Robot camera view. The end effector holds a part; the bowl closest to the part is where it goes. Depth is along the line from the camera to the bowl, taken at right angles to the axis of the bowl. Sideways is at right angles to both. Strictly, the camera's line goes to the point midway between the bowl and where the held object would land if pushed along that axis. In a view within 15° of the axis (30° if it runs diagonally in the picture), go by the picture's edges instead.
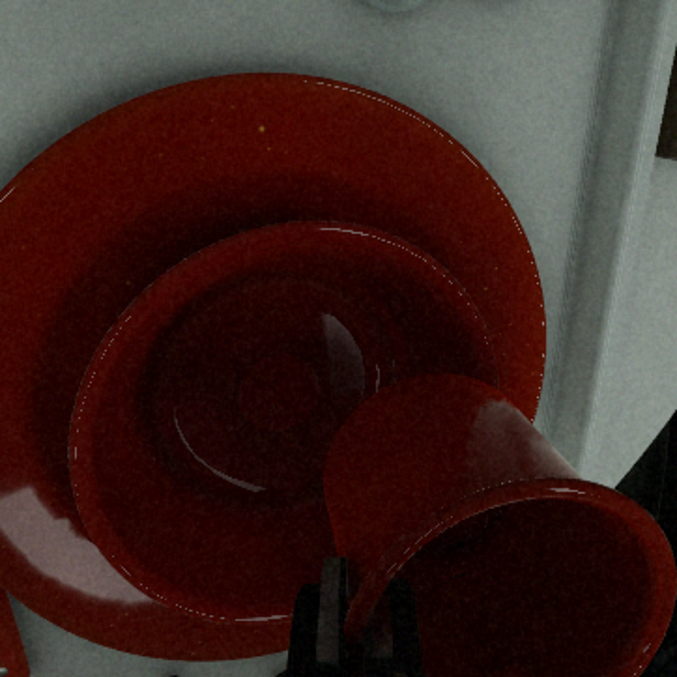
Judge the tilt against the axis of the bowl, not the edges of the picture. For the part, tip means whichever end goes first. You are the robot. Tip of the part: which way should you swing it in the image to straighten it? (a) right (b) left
b

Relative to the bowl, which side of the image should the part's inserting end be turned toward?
Left

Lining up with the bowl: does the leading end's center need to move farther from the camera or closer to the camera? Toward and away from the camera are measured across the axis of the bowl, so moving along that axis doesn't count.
closer

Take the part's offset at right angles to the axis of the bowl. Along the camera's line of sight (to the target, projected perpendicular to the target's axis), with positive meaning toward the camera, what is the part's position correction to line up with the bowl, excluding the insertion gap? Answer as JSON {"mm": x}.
{"mm": 26.6}

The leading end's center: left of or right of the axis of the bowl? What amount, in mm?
right, 27.3 mm

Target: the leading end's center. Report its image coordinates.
[427, 469]

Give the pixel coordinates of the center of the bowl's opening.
[312, 444]

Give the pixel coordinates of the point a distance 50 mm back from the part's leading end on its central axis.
[474, 556]

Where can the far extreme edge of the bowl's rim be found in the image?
[411, 558]

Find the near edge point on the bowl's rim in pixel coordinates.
[173, 283]

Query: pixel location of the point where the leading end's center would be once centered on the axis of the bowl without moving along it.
[331, 472]

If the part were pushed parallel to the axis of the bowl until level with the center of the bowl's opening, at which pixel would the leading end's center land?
[403, 443]
